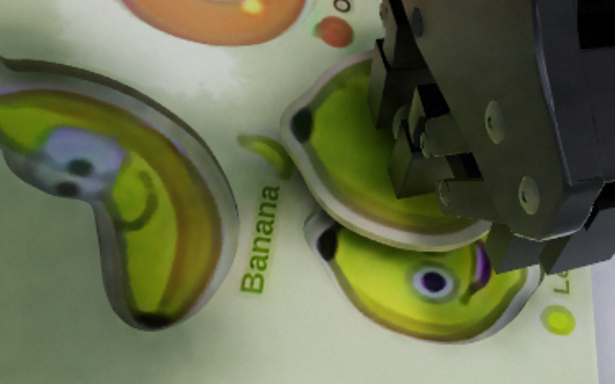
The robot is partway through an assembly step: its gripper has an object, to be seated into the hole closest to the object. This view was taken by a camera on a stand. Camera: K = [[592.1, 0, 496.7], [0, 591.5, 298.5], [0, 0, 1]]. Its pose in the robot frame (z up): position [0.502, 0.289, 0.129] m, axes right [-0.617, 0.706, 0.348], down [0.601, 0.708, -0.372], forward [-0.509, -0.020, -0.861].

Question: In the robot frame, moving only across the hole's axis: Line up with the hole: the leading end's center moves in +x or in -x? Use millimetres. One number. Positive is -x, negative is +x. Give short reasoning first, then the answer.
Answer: Move right ≈ 13.2 mm, along [-0.39, 0.92, 0.00]
Move away from the camera ≈ -13.6 mm, along [-0.92, -0.39, 0.00]
x: 13.2 × -0.39 + -13.6 × -0.92 = 7.4 mm
Answer: -7.4
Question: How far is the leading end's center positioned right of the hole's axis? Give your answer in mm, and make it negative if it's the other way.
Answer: -13.2
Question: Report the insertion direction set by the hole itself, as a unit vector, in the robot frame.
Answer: [0.00, 0.00, -1.00]
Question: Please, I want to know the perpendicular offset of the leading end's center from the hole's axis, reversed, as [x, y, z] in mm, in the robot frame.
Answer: [7.4, 17.4, 0.0]
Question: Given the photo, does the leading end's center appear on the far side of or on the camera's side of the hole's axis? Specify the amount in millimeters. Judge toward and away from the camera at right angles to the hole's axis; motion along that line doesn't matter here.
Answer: Far side, 13.6 mm
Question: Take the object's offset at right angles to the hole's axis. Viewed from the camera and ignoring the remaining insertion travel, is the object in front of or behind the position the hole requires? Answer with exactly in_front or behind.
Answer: behind
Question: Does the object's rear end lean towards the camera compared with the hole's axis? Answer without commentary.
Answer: Yes
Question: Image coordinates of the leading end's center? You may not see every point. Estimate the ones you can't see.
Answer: (414, 151)
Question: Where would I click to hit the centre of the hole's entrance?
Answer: (434, 244)
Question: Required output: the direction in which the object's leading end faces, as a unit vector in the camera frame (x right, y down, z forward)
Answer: [-0.29, 0.24, 0.93]
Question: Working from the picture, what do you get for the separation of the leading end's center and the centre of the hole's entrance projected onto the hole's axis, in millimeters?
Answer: 11.2 mm
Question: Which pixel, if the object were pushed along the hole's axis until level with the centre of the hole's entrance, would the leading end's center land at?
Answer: (404, 178)
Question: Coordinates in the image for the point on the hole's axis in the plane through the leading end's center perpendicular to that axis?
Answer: (446, 222)
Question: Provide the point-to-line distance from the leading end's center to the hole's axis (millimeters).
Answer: 19.0 mm
